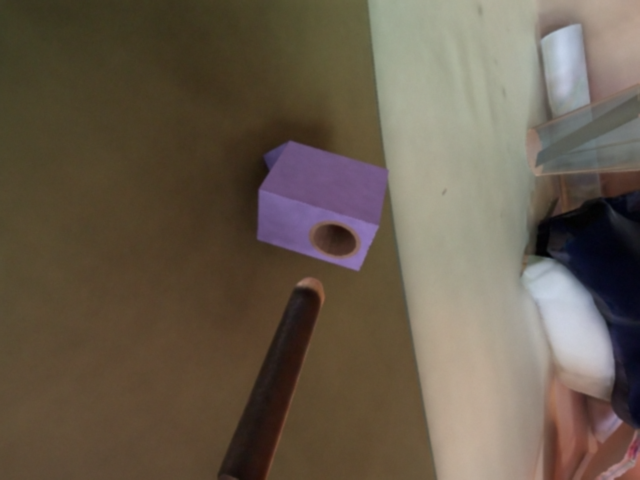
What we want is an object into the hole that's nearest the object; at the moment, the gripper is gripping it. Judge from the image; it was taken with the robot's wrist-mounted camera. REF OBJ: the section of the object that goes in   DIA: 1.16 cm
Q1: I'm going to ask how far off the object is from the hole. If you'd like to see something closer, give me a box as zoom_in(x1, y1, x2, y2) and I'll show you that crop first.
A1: zoom_in(230, 160, 460, 390)
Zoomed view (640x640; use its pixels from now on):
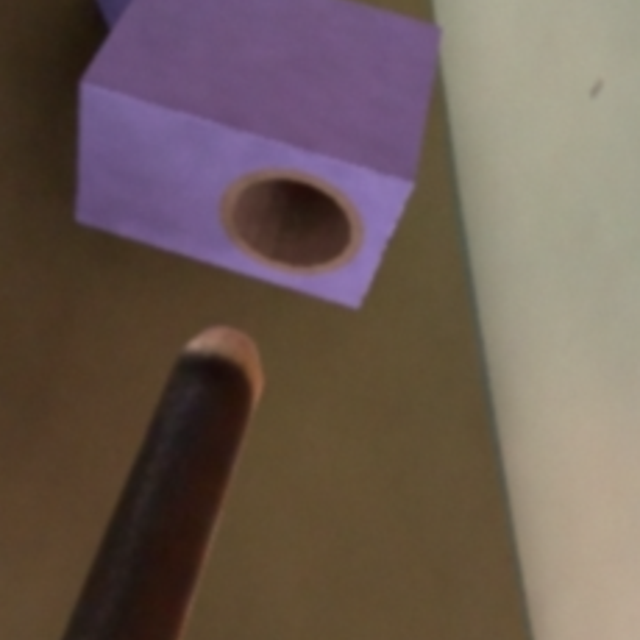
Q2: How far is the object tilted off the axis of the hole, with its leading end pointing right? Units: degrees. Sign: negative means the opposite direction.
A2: +1.3
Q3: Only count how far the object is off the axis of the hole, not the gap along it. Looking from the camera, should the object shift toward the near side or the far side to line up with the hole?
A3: Near side
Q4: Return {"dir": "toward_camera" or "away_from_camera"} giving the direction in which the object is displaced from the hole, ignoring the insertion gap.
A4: {"dir": "away_from_camera"}
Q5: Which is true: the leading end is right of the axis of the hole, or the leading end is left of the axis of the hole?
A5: Left
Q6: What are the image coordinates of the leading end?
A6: [228, 344]
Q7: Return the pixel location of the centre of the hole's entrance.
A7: [290, 224]
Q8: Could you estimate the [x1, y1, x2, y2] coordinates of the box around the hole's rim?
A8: [231, 178, 351, 267]
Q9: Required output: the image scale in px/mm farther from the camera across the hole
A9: 4.8
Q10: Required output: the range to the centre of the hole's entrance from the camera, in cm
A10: 12.4 cm
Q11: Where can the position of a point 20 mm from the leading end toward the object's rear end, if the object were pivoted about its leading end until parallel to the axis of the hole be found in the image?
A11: [183, 481]
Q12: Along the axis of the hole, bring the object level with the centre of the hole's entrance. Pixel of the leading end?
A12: [262, 241]
